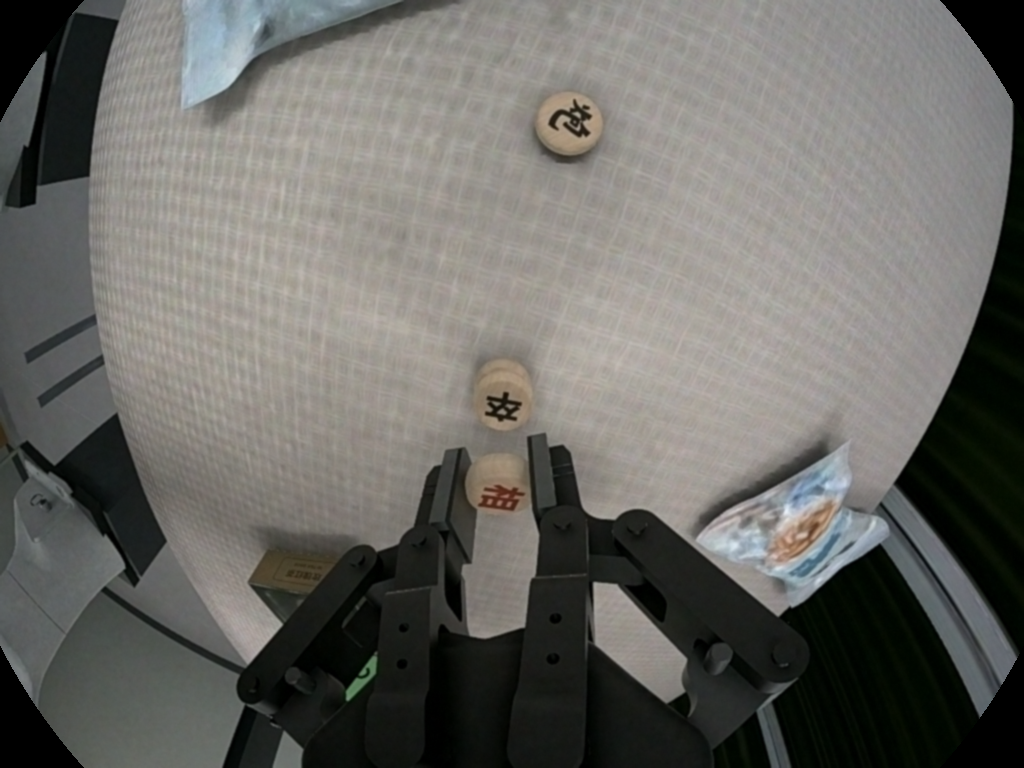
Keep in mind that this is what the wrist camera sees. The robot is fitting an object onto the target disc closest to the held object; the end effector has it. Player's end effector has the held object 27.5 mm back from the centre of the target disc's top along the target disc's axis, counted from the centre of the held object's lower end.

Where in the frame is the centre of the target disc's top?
x=503, y=407
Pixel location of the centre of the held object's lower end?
x=500, y=472
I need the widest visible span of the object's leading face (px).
67 px
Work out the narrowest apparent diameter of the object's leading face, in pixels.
42 px
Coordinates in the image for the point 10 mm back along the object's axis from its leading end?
x=501, y=495
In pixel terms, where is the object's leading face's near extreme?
x=503, y=450
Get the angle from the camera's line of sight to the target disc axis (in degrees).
30°
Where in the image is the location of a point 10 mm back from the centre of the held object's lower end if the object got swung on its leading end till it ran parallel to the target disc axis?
x=499, y=492
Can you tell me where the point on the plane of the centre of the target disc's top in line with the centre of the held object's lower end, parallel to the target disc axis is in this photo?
x=504, y=429
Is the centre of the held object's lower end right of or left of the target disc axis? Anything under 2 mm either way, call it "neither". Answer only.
neither
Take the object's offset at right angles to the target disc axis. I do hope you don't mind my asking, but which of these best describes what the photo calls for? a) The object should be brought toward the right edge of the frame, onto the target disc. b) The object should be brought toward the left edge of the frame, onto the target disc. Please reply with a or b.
b
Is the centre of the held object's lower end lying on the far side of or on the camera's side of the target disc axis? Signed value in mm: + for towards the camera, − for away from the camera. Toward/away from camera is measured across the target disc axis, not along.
-11
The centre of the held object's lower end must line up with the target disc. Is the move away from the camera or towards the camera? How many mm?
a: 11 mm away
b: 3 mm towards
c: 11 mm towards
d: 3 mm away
c
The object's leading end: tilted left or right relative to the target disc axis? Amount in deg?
left, 5°
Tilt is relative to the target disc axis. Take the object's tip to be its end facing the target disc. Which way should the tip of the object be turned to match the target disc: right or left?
Right
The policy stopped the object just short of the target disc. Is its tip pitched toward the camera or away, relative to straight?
Its tip is pitched toward the camera.
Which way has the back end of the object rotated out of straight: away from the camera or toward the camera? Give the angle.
Away from the camera, 11°
